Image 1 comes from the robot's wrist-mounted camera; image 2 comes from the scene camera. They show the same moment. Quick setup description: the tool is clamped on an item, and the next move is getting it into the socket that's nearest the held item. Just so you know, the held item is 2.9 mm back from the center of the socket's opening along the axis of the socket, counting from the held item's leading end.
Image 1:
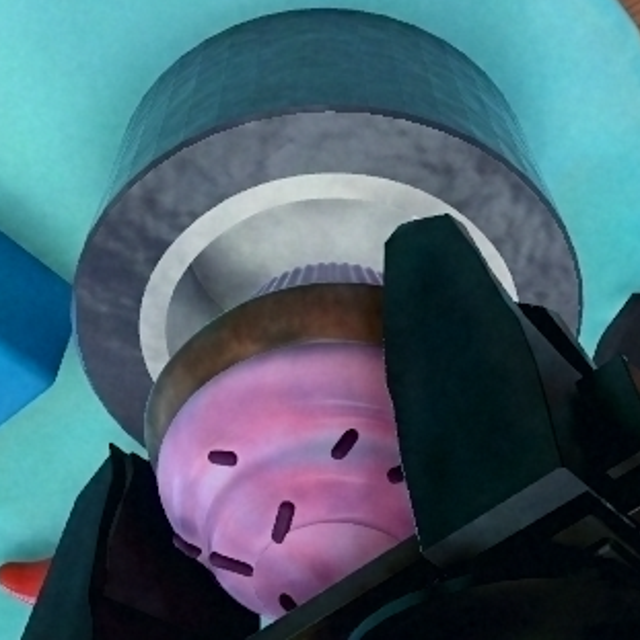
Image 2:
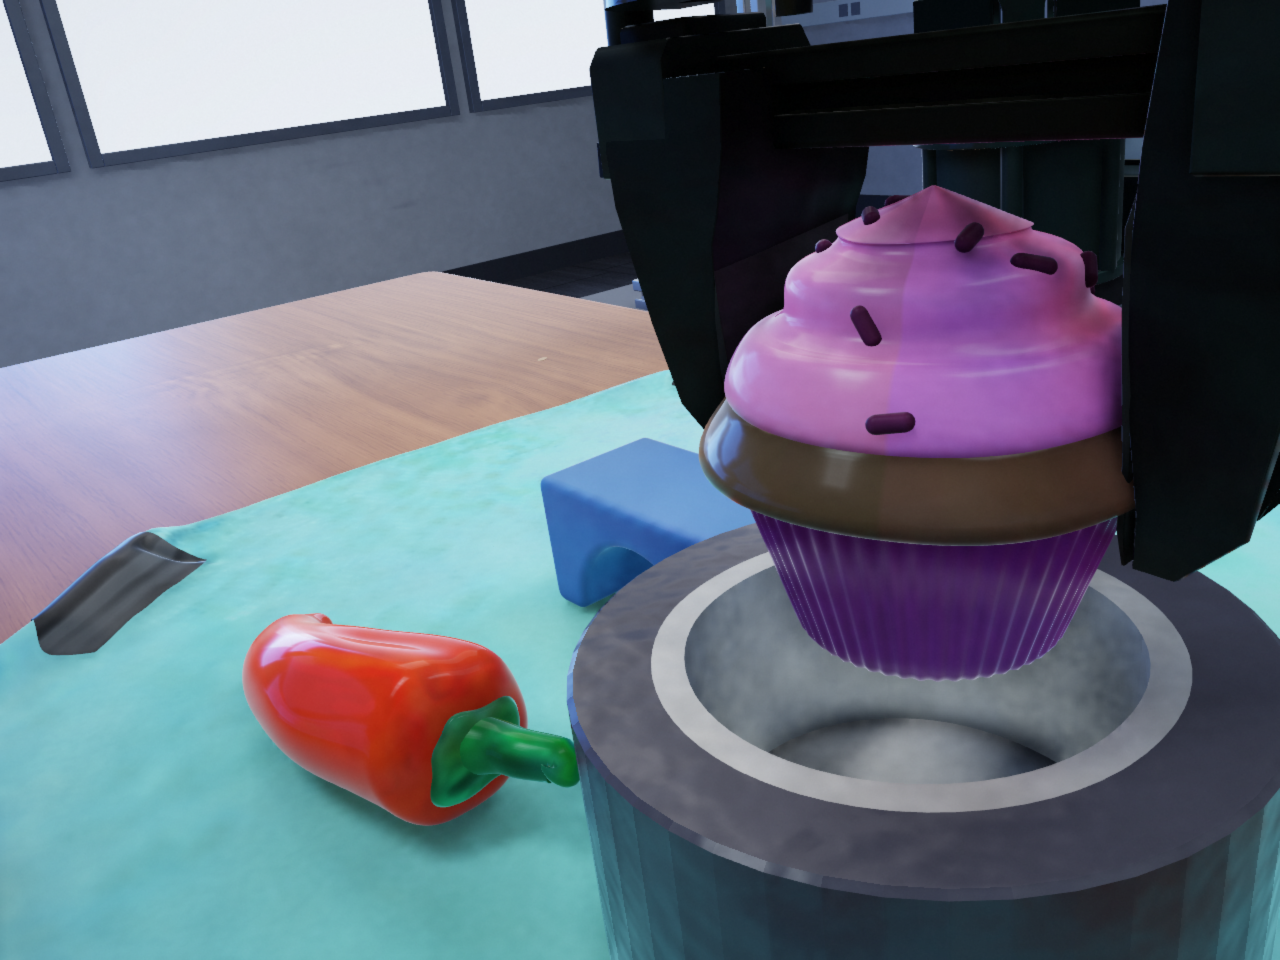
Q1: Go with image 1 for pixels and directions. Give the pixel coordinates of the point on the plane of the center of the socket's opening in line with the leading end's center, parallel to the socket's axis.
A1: (331, 326)
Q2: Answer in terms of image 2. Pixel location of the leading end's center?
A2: (927, 618)
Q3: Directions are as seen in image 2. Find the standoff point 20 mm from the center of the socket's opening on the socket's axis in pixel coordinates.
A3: (901, 489)
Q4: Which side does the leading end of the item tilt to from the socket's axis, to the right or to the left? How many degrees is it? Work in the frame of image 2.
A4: left, 1°
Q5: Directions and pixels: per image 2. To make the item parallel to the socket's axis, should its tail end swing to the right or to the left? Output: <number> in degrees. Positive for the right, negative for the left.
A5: -1
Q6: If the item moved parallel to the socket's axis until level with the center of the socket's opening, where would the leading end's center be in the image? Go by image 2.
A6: (928, 638)
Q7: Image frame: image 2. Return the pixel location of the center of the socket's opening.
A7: (904, 640)
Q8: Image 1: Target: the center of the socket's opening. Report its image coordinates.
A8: (330, 339)
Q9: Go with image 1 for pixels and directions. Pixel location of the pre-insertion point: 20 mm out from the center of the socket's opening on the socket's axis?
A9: (334, 426)
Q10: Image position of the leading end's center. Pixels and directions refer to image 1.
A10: (332, 337)
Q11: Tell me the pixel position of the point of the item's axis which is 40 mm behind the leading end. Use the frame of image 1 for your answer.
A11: (336, 538)
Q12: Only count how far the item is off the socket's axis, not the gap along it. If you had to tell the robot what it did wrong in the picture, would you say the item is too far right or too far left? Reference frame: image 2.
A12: I'd say it's too far right.
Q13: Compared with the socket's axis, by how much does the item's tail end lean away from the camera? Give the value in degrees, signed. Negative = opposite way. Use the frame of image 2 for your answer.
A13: 1
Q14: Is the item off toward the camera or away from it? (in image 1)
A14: toward
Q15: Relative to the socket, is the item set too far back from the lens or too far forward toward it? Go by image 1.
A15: Too far forward toward the lens, 2.8 mm.
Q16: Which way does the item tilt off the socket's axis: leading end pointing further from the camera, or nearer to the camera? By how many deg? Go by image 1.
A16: further, 1°
